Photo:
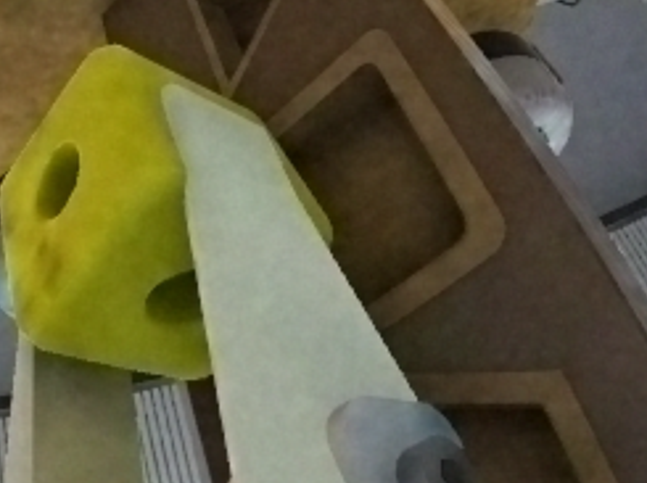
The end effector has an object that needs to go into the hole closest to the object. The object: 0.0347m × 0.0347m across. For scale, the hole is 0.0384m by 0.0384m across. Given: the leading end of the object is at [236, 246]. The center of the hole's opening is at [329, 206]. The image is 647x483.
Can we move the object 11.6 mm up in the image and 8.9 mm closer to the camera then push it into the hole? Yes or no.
No. Tilt the object's back end 5° closer to the camera, pivoting on its leading end. Turn it 11° clockwise, as seen from its back end. Then make that move, and push it straight in.
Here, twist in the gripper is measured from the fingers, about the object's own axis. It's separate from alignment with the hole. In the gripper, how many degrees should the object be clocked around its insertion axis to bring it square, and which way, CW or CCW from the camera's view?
12° CW
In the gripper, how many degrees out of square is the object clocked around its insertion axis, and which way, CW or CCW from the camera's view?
12° CCW
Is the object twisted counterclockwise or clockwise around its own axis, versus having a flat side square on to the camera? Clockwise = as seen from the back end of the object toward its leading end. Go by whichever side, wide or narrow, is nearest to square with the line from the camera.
Clockwise
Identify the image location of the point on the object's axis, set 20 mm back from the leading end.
[139, 212]
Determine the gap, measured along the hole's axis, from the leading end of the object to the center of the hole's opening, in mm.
8.3
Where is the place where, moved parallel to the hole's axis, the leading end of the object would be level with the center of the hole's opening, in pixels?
[268, 256]
